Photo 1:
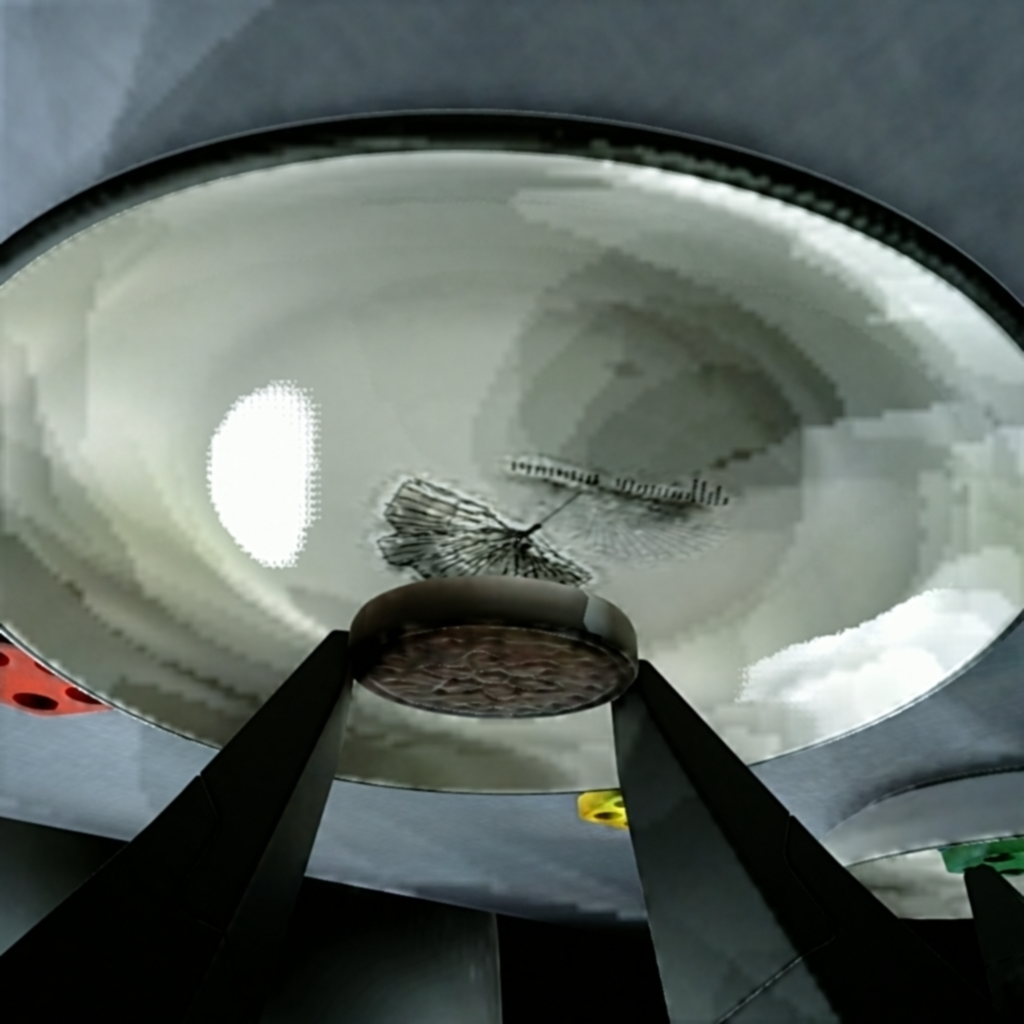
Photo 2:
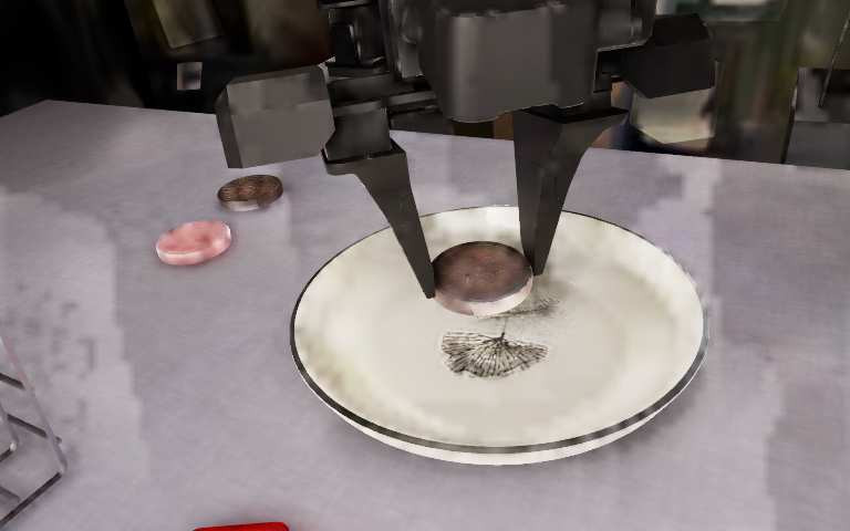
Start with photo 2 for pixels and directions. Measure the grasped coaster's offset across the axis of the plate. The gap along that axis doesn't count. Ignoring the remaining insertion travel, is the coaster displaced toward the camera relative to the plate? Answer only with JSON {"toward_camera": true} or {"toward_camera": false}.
{"toward_camera": false}

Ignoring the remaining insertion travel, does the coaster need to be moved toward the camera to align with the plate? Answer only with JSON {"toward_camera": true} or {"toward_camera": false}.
{"toward_camera": true}

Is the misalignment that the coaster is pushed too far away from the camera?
Yes

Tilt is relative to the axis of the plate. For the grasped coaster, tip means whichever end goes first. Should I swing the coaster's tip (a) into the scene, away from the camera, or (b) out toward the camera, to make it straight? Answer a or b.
b

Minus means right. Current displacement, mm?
4.5 mm

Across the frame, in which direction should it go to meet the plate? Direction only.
right
